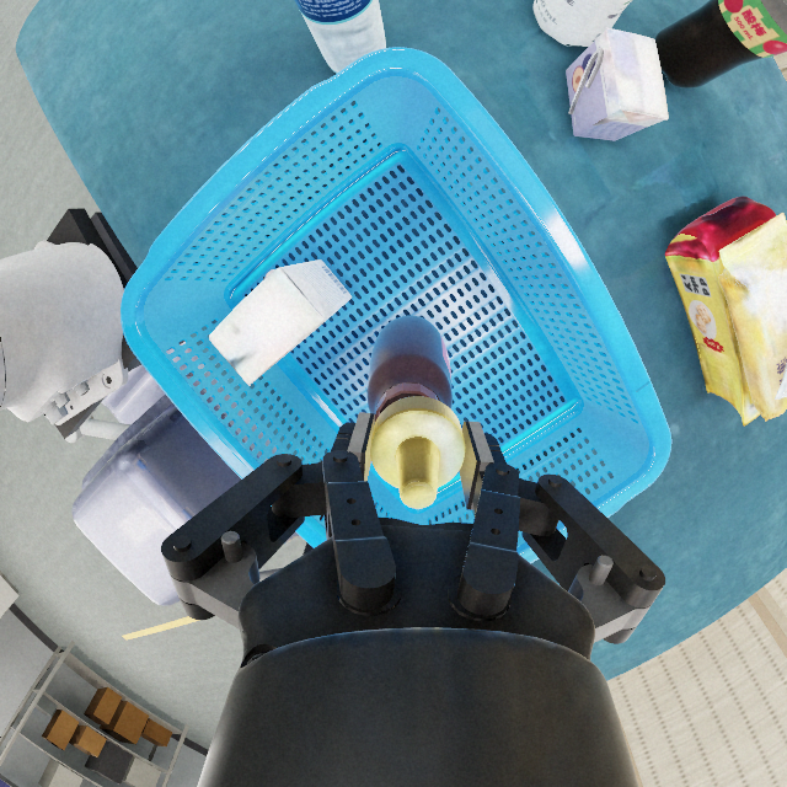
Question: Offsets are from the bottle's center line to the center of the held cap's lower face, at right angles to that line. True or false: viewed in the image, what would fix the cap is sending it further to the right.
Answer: False
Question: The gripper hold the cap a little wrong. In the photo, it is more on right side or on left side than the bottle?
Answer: Right side
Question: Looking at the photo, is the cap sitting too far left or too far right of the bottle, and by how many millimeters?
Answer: Too far right, 4.0 mm
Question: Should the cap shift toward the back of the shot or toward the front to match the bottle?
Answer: Toward the back
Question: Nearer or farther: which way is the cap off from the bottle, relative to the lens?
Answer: Nearer
